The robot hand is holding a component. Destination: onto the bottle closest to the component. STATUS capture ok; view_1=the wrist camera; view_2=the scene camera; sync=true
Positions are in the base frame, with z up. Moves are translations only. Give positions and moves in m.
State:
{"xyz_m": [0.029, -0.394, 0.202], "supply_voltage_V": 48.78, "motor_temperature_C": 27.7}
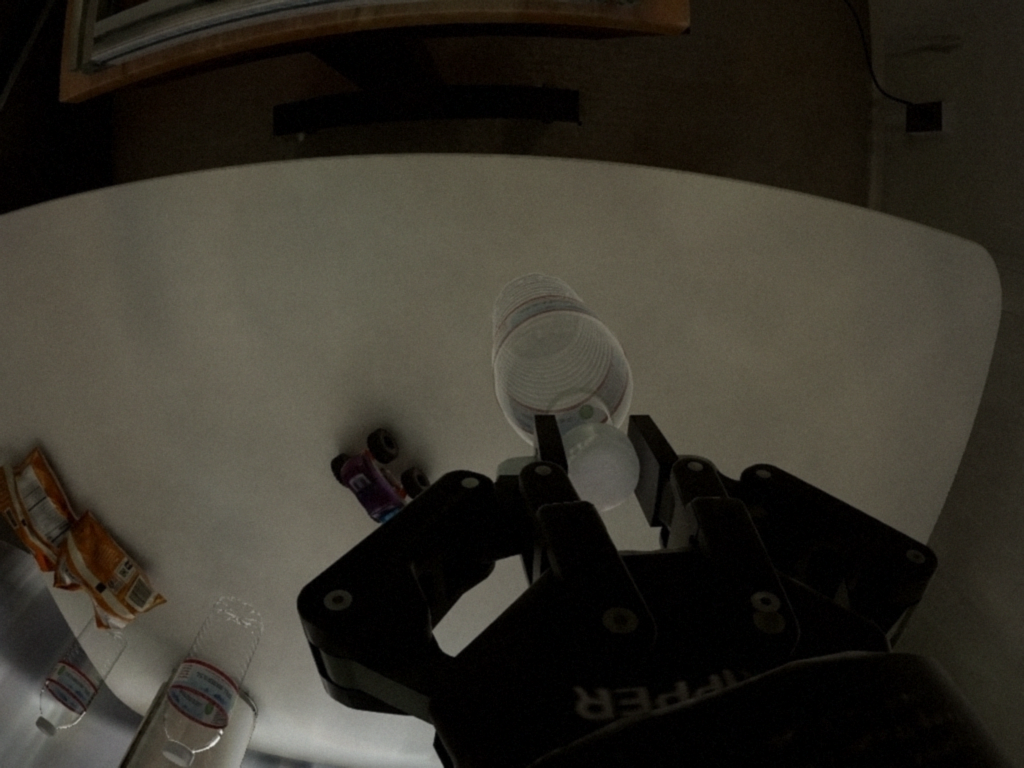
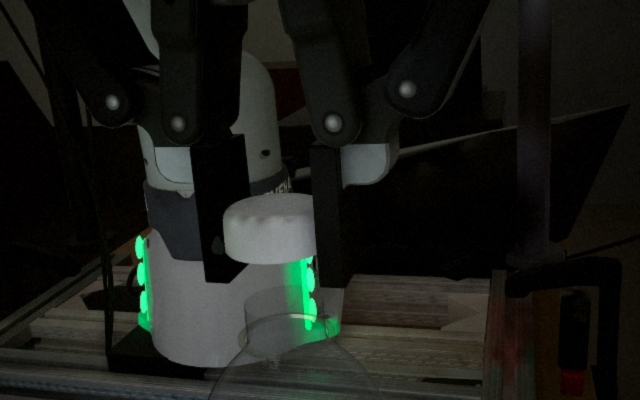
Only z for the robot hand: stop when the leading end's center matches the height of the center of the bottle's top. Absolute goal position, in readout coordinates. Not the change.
[0.029, -0.394, 0.185]
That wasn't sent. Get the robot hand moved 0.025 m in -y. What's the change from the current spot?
[0.000, -0.025, 0.000]
